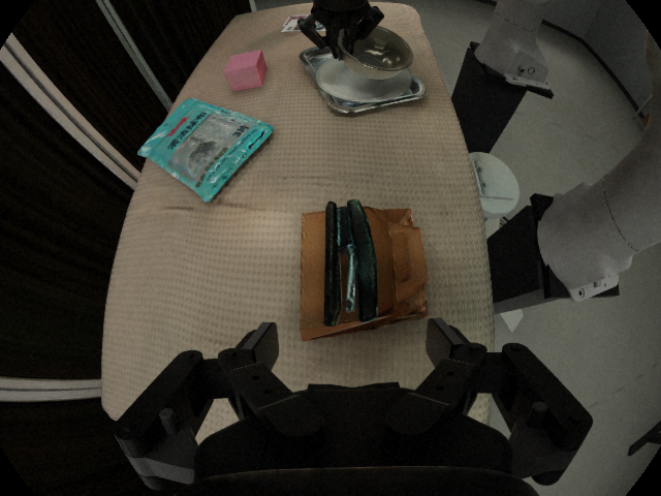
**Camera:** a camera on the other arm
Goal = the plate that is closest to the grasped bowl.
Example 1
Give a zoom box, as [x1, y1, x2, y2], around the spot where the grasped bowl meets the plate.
[270, 0, 460, 190]
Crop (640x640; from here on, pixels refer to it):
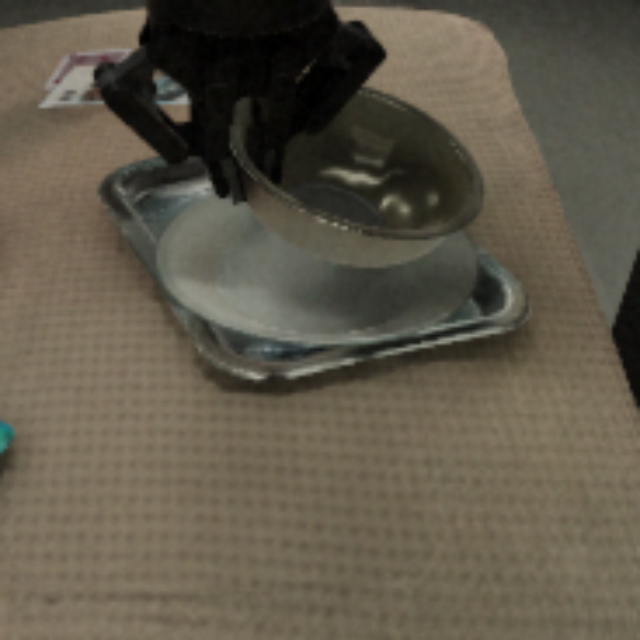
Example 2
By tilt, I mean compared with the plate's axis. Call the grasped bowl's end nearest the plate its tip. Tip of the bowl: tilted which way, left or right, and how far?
13° to the left
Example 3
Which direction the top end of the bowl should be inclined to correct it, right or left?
It should be inclined to the left.
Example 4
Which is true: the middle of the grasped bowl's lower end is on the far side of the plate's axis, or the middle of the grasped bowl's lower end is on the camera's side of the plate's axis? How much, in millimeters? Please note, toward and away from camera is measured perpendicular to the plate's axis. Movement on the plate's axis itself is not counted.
Hard to tell from this view: probably between 16 mm to the camera's side and 0 mm. I'd look again from closer, or from another side.
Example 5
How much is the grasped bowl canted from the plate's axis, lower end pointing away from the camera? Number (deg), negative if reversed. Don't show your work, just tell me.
9
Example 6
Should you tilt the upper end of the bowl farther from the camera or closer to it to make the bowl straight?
farther
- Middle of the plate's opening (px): [318, 248]
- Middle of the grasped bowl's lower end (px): [332, 218]
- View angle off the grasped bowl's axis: 50 degrees
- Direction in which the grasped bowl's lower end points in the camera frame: [-0.15, 0.14, 0.98]
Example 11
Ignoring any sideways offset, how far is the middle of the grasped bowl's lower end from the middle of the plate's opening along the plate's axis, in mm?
Unclear at this size: about 11 to 67 mm. A closer look would settle it.
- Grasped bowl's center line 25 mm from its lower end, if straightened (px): [334, 181]
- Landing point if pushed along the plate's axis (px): [331, 253]
